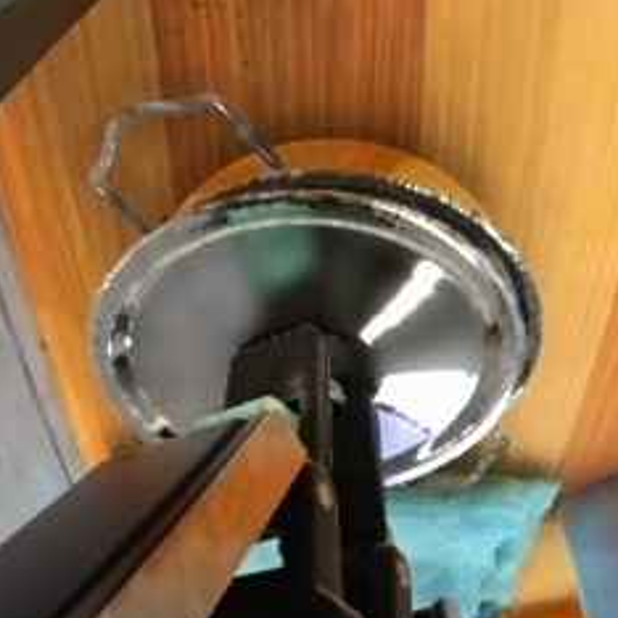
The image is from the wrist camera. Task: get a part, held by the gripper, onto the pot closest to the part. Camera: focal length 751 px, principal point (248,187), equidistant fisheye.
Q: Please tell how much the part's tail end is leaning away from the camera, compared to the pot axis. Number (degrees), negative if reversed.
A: 0
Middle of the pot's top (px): (328,355)
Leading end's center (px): (305,366)
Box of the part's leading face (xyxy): [120, 214, 492, 472]
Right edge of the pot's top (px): (539,361)
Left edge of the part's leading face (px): (122,356)
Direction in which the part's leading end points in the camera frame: [0.09, -0.55, 0.83]
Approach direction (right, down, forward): [0.11, -0.55, 0.83]
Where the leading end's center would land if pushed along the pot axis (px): (306,354)
